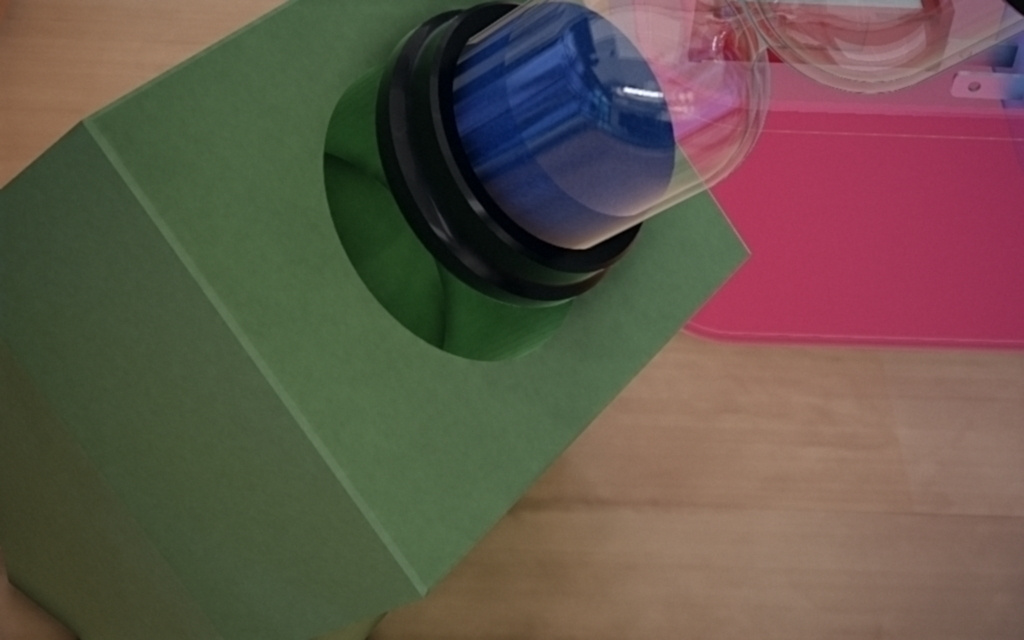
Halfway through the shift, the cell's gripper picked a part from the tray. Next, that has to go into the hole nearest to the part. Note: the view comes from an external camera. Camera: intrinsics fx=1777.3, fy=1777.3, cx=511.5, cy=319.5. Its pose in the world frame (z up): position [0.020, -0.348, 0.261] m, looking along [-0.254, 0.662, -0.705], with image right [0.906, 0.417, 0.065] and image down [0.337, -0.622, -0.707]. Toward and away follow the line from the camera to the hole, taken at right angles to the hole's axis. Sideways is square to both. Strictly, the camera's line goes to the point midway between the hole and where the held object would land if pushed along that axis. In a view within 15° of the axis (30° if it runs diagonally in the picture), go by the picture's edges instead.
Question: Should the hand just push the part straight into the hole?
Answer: Not yet. Shift the part 2.7 mm toward the bottom of the picture and 6.4 mm nearer to the camera. Then guide it straight in.
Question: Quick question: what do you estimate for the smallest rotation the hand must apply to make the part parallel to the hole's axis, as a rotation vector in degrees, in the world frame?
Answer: [0, -1, 0]
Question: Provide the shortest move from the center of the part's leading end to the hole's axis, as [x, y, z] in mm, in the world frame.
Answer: [0.6, -6.9, -0.5]
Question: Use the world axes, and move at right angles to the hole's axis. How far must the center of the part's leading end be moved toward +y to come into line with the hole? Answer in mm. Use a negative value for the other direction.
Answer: -6.9
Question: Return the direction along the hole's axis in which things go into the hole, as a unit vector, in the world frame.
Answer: [-0.65, 0.00, -0.76]
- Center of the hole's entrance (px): [458, 207]
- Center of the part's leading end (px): [496, 163]
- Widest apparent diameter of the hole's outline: 325 px
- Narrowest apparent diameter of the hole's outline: 227 px
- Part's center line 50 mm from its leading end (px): [745, 19]
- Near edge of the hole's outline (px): [354, 270]
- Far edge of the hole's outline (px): [549, 151]
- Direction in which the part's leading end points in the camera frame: [-0.65, 0.31, 0.69]
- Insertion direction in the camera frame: [-0.64, 0.32, 0.70]
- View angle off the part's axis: 47.9 degrees
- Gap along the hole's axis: 5.1 mm
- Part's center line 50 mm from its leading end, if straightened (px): [740, 14]
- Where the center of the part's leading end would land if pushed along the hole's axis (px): [474, 176]
